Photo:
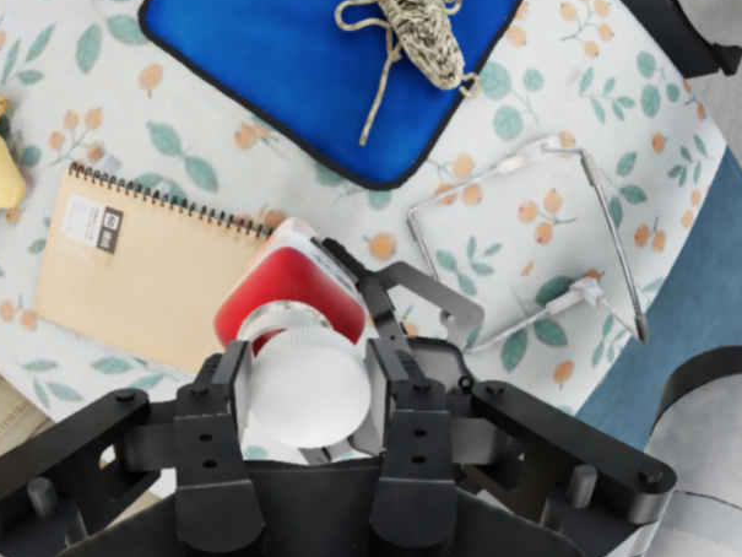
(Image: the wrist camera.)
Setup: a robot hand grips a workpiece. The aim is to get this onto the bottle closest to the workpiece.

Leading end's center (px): (308, 378)
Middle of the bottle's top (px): (284, 366)
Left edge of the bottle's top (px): (238, 364)
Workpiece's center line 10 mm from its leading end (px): (309, 391)
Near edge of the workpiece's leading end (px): (311, 325)
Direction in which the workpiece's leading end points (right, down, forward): [0.01, -0.07, 1.00]
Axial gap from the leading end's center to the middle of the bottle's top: 3.7 mm
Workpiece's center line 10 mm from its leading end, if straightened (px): (309, 391)
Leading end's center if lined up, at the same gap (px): (283, 370)
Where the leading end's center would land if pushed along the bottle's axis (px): (308, 373)
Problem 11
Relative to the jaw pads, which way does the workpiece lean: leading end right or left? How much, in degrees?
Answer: 0°
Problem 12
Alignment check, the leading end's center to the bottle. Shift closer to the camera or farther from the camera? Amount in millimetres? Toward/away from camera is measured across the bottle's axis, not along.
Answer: 2.6 mm closer
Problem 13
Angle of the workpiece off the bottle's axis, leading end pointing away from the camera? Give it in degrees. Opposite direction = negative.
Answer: 0
